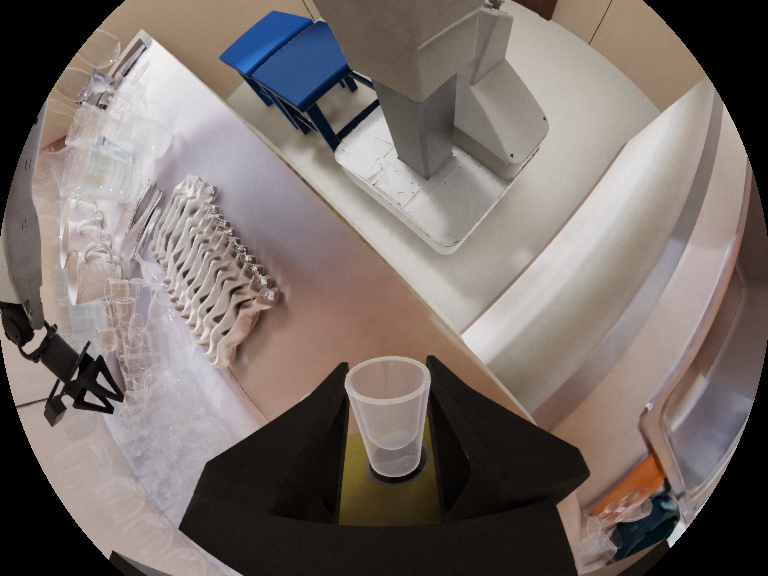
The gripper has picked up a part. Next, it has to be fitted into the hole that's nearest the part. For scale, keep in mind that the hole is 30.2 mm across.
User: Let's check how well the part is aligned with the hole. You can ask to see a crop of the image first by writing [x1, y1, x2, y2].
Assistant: [290, 340, 470, 520]
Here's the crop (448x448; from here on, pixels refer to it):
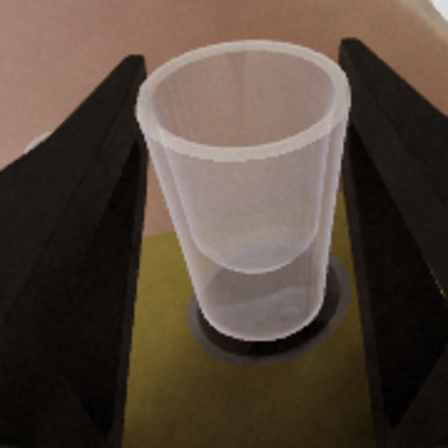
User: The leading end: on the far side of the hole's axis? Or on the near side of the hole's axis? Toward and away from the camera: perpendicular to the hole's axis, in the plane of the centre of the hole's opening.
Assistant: near side
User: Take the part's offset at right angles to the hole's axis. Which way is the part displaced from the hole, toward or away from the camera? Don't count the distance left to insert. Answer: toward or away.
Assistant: toward
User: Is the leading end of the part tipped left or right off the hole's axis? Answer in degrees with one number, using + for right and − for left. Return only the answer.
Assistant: -11
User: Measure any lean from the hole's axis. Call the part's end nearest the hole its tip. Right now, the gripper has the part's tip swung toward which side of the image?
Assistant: Left
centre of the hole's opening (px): (267, 298)
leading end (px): (261, 296)
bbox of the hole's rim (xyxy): [197, 247, 340, 357]
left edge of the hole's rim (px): (199, 324)
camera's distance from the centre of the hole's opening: 14.6 cm
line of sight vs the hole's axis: 40°
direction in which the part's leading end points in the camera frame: [0.08, 0.97, 0.23]
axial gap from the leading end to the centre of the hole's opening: 5.7 mm
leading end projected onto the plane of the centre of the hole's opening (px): (268, 312)
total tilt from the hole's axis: 11°
